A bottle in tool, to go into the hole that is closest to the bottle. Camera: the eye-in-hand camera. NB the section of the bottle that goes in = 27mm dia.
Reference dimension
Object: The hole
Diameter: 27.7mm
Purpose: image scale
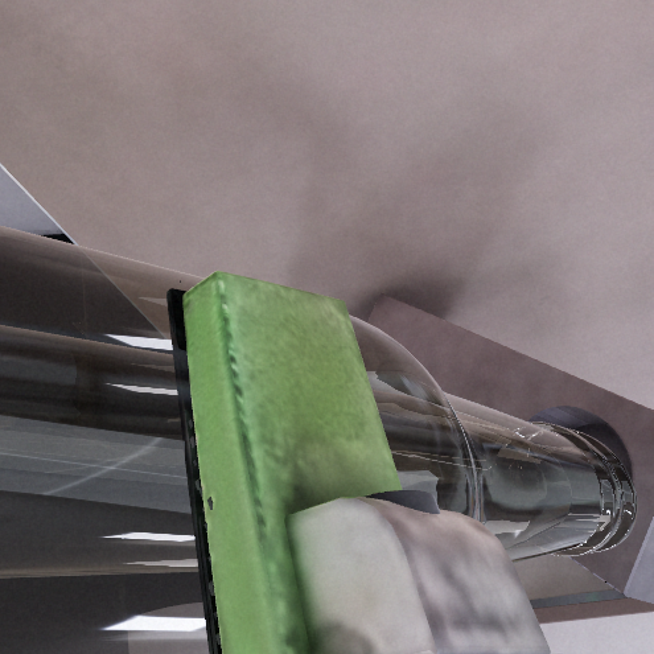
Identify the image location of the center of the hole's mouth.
(569, 462)
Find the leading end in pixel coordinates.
(577, 488)
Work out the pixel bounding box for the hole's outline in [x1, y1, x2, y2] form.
[515, 405, 631, 523]
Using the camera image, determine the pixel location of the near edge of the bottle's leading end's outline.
(640, 515)
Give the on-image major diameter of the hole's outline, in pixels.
127 px
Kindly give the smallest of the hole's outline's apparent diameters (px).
107 px
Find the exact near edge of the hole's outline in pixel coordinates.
(631, 486)
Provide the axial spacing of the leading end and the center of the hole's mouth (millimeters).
10.3 mm
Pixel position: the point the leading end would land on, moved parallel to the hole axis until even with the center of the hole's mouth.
(598, 496)
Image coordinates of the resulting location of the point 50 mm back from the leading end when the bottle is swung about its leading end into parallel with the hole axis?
(453, 438)
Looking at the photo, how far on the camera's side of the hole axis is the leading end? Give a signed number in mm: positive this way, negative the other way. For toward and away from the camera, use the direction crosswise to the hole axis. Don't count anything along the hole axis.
7.9
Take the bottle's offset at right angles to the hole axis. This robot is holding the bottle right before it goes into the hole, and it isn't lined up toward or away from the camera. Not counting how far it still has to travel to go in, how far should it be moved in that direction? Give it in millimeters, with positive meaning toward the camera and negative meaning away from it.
-7.9 mm
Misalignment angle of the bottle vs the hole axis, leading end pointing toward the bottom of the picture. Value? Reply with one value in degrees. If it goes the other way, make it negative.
-7.9
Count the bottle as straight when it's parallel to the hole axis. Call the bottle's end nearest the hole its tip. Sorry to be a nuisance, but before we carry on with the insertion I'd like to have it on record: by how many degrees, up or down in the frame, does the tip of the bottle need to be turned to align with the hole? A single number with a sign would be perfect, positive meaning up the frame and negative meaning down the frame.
-7.9°
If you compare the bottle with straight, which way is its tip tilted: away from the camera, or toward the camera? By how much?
Away from the camera, 2.5 degrees
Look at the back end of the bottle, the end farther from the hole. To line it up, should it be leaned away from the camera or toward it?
Away
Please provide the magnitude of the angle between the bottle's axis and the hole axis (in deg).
8.3°
